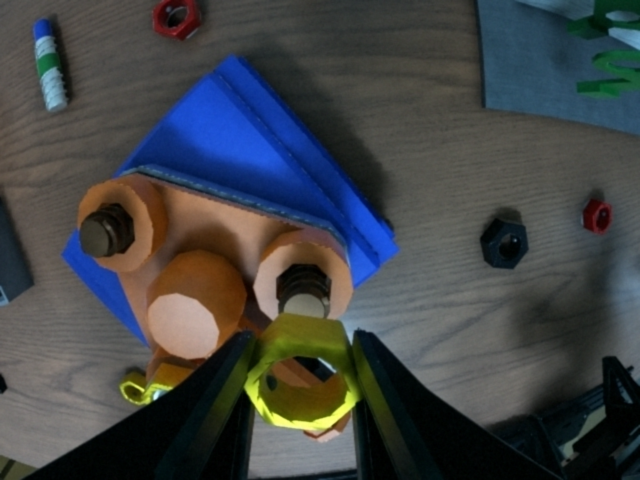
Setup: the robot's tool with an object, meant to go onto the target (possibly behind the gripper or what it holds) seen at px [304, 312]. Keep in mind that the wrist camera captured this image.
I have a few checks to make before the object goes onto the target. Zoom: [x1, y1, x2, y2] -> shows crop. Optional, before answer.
[210, 270, 390, 450]
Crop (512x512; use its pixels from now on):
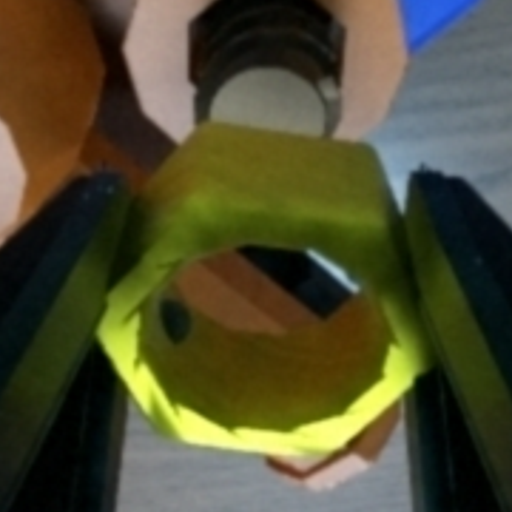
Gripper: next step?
Swing the object's rear end 5° away from the camera, pivoting on its leading end. Then guide it straight on.
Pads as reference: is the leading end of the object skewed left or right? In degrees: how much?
0°
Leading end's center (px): (266, 251)
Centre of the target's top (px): (267, 120)
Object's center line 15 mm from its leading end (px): (264, 338)
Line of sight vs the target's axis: 30°
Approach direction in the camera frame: [-0.05, -0.30, 0.95]
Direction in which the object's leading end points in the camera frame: [-0.03, -0.23, 0.97]
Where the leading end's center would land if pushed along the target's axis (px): (266, 120)
